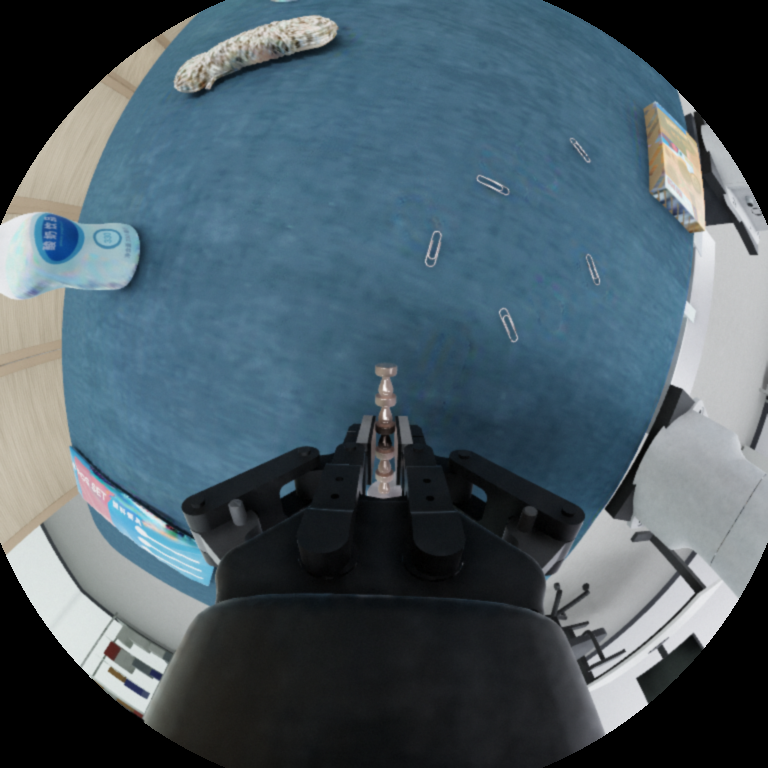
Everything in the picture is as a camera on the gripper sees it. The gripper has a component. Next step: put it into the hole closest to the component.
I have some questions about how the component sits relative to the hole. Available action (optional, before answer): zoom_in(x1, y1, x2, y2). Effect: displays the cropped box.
zoom_in(340, 420, 440, 520)
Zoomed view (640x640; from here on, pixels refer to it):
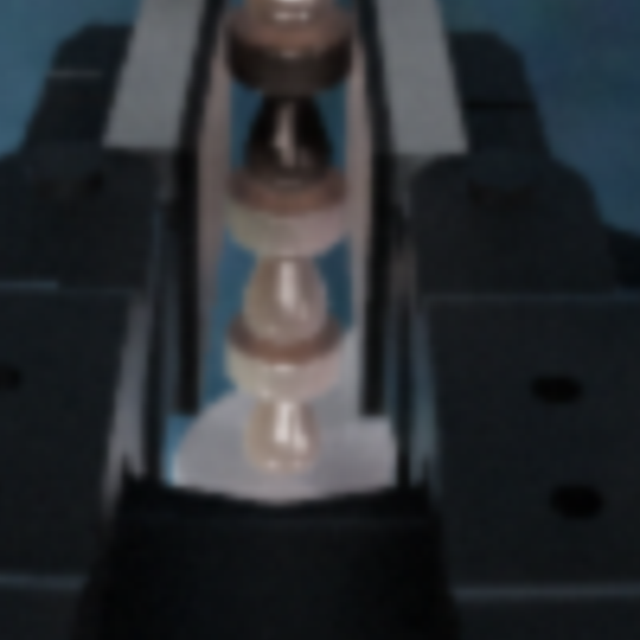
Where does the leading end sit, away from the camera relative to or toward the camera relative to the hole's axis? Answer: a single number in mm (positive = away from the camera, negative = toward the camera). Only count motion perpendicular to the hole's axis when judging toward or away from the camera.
-1.9
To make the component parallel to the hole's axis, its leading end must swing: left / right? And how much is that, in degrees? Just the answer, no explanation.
0°
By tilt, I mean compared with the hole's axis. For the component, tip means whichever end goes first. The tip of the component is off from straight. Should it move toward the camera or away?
toward
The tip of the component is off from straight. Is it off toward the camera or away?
away
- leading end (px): (282,460)
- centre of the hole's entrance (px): (350,460)
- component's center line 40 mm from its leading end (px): (288,101)
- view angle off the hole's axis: 54°
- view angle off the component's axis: 50°
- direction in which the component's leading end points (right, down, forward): [-0.01, 0.95, 0.31]
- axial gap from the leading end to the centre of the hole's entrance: 1.2 mm
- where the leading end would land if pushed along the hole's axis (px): (282,470)
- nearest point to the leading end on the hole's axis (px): (350,450)
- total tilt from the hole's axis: 3°
